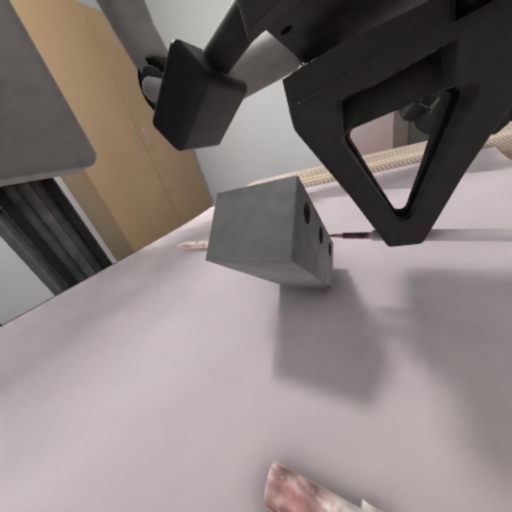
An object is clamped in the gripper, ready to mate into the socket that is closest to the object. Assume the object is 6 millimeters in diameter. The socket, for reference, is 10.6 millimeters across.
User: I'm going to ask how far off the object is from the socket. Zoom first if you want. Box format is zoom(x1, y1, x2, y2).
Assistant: zoom(290, 190, 390, 290)
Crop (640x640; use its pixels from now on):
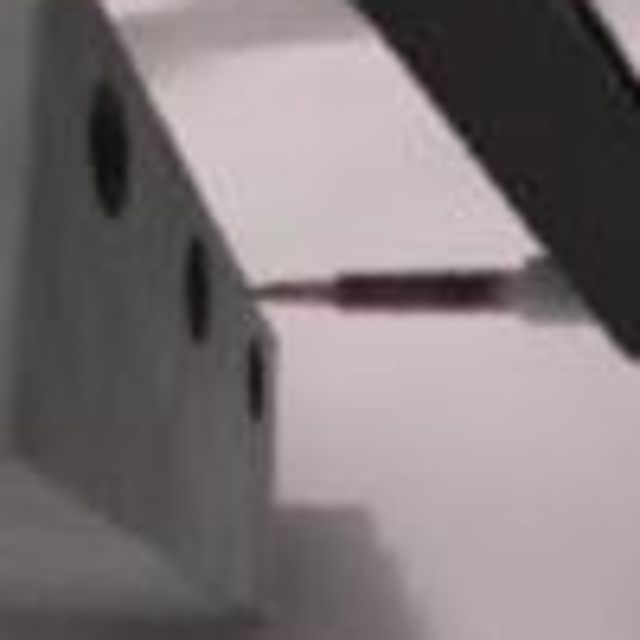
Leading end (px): [244, 292]
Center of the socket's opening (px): [198, 290]
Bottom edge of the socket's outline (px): [200, 347]
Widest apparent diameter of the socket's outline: 112 px
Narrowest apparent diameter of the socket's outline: 24 px
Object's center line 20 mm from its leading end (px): [488, 291]
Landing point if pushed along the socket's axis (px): [203, 294]
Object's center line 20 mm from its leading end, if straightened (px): [488, 277]

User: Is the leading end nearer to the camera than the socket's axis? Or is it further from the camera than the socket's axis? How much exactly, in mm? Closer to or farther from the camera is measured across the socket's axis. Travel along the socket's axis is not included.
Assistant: Unclear from this view: probably between 6.0 mm nearer and 6.0 mm further. I'd look again from closer, or from another side.

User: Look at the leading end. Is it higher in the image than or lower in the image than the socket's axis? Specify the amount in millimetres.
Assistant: Lower, 0.4 mm

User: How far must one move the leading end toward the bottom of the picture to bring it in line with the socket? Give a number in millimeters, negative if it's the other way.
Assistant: -0.4
